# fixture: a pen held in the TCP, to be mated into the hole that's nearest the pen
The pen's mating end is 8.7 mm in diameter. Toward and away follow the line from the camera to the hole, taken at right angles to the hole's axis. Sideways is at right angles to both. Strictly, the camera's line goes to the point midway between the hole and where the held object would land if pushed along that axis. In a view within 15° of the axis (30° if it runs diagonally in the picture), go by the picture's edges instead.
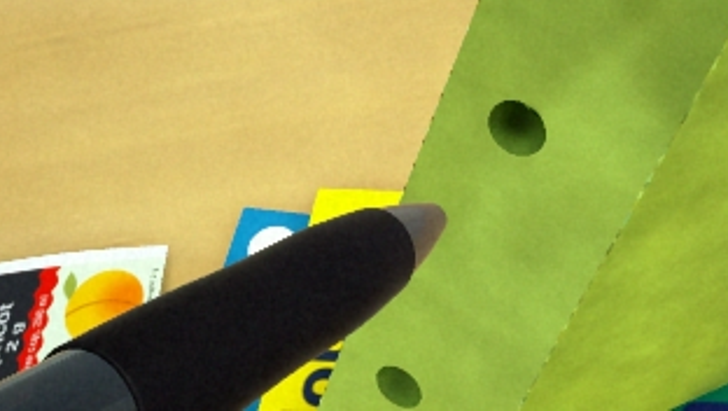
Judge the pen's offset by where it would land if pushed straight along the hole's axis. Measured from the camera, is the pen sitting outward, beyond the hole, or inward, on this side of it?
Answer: Inward
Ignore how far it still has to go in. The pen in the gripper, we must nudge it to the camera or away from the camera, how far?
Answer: Away from the camera, 5.9 mm.
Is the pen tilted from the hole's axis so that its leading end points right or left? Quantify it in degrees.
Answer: 10 degrees right
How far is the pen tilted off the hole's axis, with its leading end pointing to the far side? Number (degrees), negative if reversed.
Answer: +15
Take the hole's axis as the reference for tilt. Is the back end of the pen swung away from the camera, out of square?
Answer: No
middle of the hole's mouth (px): (516, 128)
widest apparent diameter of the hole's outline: 63 px
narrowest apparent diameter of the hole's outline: 50 px
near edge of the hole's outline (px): (533, 108)
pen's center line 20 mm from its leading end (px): (344, 269)
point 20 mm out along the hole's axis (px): (460, 197)
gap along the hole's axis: 32.4 mm
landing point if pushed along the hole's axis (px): (531, 99)
